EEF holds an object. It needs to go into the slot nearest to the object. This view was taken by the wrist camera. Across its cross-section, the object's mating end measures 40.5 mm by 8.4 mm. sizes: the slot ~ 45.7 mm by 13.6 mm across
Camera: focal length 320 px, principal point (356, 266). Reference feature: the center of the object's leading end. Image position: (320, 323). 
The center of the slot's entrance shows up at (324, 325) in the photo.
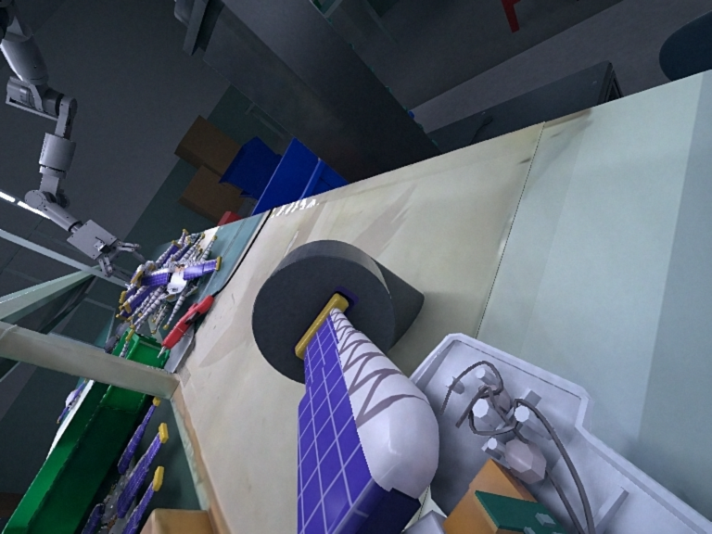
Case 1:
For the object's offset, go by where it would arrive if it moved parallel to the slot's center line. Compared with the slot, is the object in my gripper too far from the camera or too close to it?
It's too close to the camera.
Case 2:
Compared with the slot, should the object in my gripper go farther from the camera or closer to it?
It should go farther from the camera.
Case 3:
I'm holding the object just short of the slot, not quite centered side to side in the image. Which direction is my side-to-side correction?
Rightward.
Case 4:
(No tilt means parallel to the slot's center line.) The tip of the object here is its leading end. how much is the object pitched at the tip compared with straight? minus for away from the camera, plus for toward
-6°
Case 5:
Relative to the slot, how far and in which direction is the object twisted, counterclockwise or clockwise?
It's twisted 3° clockwise.
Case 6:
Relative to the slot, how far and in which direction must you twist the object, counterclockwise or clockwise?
Twist it 3° counterclockwise.
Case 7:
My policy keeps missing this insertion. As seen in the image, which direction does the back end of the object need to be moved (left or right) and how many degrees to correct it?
Left, 10 degrees
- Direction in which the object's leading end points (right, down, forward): [-0.22, -0.19, 0.96]
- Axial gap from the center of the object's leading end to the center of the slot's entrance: 4.0 mm
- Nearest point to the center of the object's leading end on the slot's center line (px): (323, 328)
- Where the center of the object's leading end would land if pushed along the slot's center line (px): (320, 320)
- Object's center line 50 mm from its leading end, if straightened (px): (311, 374)
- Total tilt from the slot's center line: 12°
